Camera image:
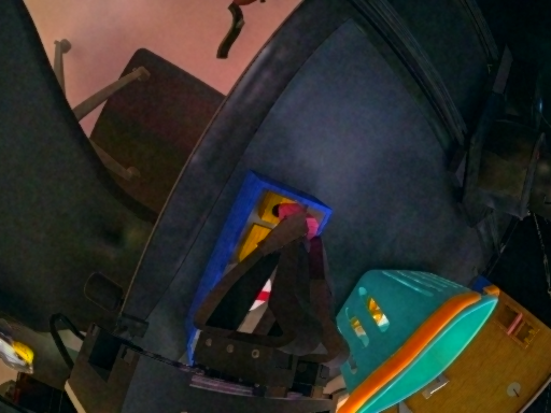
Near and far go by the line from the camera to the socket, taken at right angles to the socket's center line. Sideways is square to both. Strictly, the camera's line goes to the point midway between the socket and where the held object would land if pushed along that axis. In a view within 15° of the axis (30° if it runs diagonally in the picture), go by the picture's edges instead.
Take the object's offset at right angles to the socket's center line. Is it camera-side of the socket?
Yes.
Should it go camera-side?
No.
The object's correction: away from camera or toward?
Away from the camera.
